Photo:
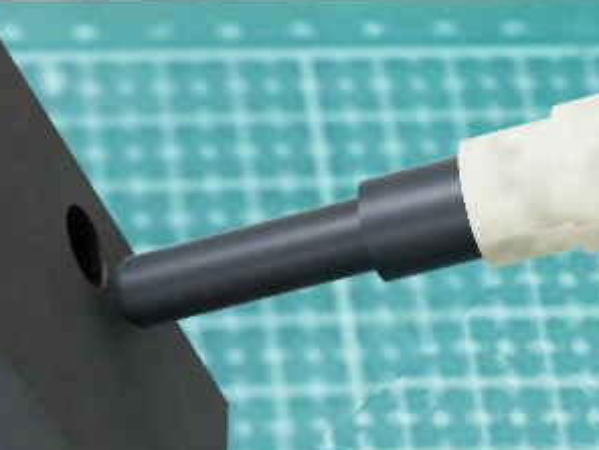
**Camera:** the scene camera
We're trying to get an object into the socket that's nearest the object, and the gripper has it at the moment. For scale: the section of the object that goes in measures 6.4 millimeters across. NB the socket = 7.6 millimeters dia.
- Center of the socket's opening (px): [86, 246]
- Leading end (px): [125, 295]
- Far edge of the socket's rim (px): [100, 242]
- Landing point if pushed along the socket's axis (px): [107, 301]
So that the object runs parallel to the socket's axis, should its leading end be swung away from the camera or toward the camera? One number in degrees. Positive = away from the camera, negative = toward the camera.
-1
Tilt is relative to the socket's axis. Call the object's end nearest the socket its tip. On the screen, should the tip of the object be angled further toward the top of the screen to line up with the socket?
No
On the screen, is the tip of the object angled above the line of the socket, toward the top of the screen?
Yes
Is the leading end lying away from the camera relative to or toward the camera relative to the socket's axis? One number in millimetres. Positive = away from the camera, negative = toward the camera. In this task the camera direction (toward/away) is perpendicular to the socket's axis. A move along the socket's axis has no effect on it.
0.5
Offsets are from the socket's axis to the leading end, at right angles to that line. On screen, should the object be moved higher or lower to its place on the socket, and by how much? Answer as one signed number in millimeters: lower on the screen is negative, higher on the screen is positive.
+5.1 mm
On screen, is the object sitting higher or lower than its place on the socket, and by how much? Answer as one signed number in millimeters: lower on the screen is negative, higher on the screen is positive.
-5.1 mm
